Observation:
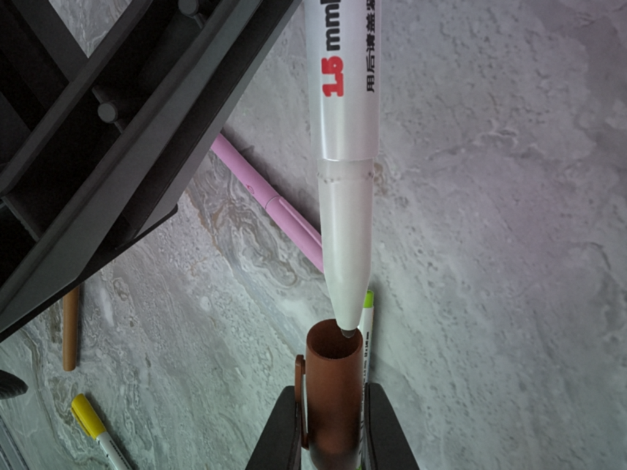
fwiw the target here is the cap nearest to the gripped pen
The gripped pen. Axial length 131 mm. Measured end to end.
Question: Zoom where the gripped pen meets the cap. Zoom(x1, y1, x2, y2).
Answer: zoom(240, 190, 500, 450)
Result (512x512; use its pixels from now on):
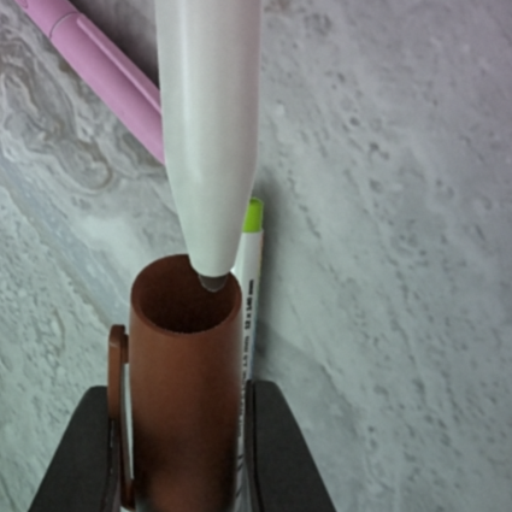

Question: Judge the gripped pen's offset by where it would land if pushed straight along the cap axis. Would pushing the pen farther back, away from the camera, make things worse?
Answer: No

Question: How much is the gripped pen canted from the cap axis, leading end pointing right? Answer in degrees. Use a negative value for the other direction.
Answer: 2

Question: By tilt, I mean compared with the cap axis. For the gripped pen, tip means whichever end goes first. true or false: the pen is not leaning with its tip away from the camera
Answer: true

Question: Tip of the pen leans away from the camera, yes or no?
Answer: No

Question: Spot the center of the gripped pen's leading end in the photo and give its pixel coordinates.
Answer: (213, 289)

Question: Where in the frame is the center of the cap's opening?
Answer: (186, 293)

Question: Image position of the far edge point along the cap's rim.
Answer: (187, 257)

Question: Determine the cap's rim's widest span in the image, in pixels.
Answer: 98 px

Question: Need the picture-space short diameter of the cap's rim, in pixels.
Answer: 74 px

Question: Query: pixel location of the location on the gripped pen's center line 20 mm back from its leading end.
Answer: (209, 75)

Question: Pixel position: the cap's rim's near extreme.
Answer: (184, 332)

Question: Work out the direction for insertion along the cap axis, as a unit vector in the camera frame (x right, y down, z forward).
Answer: [0.02, 0.83, 0.56]

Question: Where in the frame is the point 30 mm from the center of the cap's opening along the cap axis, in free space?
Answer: (187, 19)

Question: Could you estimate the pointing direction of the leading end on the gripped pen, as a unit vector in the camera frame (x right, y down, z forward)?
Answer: [0.05, 0.94, 0.34]

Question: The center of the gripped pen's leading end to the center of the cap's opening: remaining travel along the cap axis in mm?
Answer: 5 mm

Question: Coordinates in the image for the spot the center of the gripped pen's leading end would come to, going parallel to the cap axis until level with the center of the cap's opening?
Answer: (212, 326)
